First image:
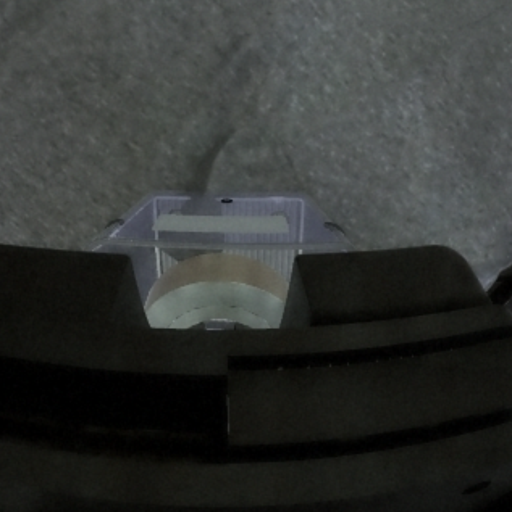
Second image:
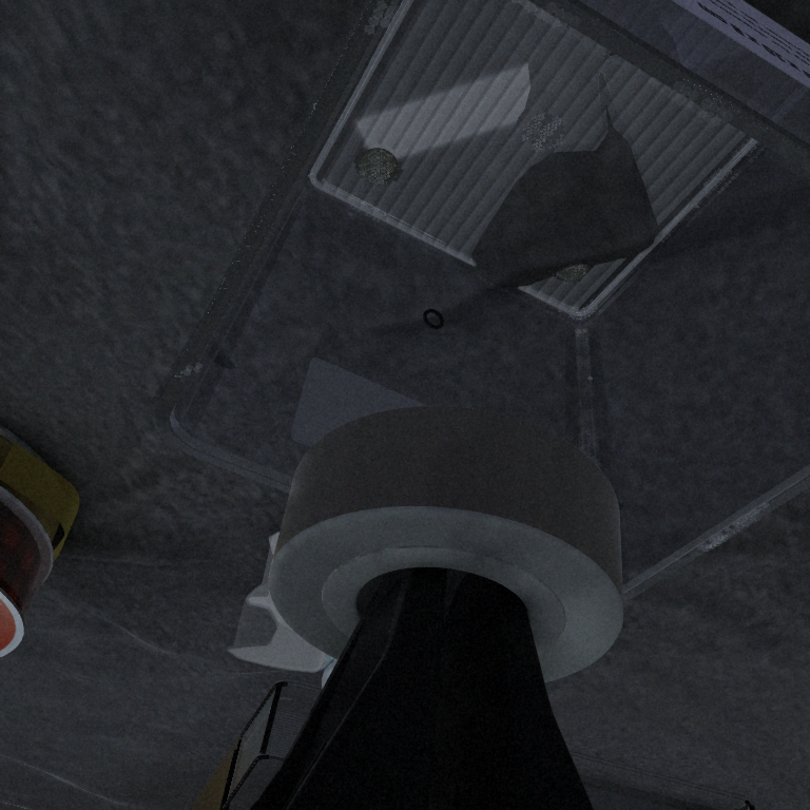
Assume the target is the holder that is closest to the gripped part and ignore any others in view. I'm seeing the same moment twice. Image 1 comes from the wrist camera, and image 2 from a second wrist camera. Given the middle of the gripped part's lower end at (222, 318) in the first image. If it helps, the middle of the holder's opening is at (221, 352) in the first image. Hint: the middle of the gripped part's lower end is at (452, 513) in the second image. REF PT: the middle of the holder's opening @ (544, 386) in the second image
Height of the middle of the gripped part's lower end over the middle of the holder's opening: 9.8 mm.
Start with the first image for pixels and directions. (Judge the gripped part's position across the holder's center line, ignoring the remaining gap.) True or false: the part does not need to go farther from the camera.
False
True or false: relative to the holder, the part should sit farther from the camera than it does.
True
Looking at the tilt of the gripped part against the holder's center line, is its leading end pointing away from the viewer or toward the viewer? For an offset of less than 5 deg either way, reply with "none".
none
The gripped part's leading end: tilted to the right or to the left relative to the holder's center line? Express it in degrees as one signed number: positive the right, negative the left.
-1.1
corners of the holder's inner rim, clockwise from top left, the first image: (87, 242), (356, 247), (331, 425), (117, 419)
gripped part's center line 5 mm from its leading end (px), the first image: (221, 326)
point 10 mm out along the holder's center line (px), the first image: (220, 368)
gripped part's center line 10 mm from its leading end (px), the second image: (447, 565)
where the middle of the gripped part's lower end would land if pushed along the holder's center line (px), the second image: (456, 466)
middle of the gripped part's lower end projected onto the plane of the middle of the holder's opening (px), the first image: (223, 302)
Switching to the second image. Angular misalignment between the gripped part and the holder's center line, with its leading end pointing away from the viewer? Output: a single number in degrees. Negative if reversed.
-0.2
